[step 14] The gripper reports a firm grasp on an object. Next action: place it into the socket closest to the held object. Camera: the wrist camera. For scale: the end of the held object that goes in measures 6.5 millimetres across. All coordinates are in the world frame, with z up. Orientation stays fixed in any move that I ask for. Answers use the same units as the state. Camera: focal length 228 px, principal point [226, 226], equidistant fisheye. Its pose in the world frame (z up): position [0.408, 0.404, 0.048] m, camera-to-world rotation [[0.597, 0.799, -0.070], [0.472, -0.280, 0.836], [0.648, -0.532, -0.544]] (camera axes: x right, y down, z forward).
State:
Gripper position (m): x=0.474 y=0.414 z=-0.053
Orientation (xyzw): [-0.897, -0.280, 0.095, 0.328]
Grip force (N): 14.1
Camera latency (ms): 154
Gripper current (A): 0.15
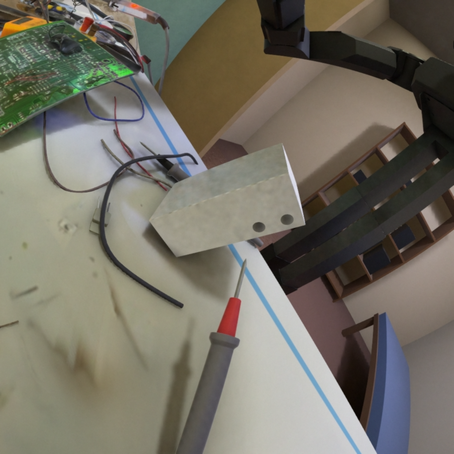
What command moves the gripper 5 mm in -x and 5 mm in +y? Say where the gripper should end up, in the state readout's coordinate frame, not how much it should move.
x=0.469 y=0.419 z=-0.053
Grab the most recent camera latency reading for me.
154 ms
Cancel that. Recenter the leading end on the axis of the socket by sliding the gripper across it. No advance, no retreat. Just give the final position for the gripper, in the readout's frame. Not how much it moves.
x=0.477 y=0.415 z=-0.049
